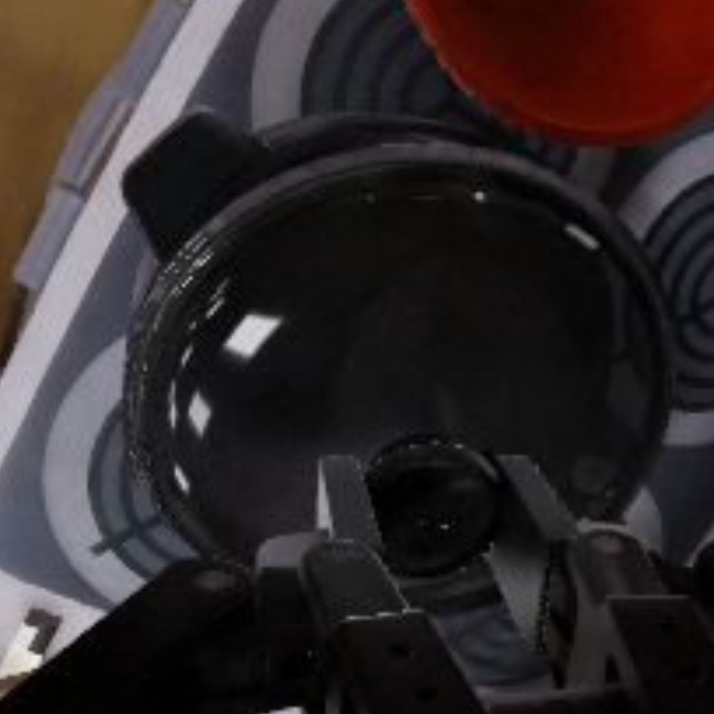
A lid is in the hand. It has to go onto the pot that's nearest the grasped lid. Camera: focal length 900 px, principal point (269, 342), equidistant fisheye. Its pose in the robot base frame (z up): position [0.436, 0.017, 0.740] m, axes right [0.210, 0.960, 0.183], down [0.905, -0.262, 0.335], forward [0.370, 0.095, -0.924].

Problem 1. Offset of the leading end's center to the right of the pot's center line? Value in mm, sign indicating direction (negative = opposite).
-0.9

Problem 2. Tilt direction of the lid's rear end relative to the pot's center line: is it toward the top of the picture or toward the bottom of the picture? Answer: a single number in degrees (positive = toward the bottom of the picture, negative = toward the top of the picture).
12

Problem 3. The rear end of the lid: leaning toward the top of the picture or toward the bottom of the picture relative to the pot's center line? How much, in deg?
12 degrees down

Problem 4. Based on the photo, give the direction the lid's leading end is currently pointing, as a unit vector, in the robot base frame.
[-0.17, 0.22, -0.96]

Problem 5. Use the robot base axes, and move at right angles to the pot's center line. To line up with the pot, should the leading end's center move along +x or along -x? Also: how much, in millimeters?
1.1 mm +x

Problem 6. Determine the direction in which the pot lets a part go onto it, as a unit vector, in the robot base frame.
[0.00, 0.00, -1.00]

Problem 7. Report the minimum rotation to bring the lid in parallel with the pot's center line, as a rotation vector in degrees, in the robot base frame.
[-13, -10, 0]

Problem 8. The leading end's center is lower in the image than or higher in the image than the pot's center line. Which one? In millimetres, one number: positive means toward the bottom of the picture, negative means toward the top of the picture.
-1.0
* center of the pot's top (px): (384, 381)
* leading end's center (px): (407, 410)
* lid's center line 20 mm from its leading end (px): (419, 470)
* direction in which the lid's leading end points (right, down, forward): [0.00, -0.53, 0.85]
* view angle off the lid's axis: 37 degrees
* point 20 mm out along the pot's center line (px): (412, 416)
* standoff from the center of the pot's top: 18.9 mm
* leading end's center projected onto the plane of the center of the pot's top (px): (381, 377)
